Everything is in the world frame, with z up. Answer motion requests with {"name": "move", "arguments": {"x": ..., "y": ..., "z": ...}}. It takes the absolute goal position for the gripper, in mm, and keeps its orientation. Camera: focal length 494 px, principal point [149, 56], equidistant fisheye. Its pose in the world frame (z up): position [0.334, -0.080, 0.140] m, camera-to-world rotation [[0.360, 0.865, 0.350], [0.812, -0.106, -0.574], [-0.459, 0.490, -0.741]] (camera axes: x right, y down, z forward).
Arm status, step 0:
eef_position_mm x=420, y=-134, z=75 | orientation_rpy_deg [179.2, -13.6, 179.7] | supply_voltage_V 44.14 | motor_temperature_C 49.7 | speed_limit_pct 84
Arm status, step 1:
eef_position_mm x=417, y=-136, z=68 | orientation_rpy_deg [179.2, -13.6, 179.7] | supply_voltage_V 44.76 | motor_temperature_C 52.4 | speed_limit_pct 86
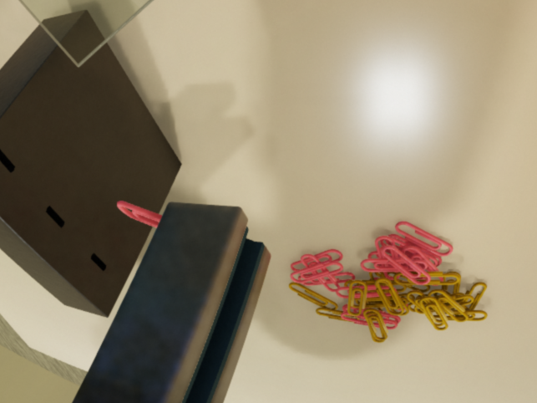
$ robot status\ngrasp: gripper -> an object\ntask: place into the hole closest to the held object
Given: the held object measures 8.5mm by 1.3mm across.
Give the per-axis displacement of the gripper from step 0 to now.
x=-3, y=-2, z=-7

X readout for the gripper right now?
417

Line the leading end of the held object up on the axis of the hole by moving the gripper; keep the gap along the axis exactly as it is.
{"name": "move", "arguments": {"x": 420, "y": -136, "z": 73}}
